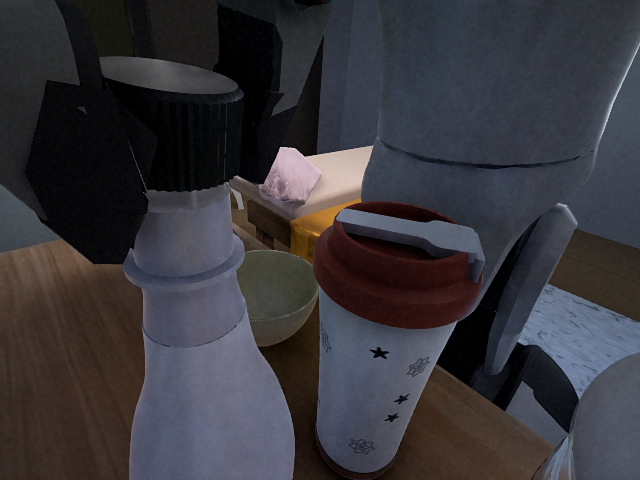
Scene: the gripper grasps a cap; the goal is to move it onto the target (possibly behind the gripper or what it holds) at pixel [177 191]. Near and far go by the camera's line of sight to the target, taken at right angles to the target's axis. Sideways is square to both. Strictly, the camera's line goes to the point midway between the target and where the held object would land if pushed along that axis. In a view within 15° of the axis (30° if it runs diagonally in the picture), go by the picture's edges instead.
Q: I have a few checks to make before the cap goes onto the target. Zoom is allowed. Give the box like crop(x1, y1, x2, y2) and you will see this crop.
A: crop(90, 10, 340, 260)
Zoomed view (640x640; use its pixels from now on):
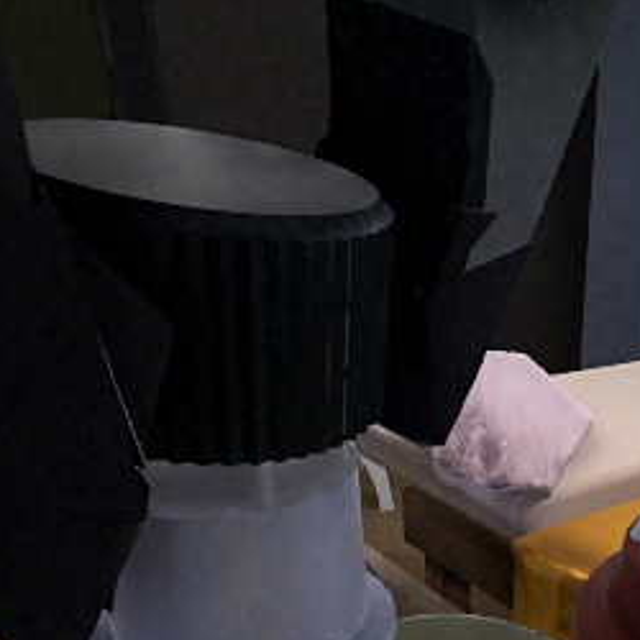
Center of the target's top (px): (223,465)
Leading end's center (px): (213,386)
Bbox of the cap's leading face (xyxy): [15, 326, 382, 467]
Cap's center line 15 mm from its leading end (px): (203,221)
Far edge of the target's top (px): (217,425)
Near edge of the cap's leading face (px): (224,467)
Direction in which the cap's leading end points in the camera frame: [-0.21, 0.80, 0.56]
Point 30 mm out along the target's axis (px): (168,121)
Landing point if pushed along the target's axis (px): (226,465)

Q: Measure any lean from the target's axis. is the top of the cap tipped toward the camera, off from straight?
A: yes

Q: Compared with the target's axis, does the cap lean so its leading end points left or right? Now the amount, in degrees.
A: Left, 5°
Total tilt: 10°
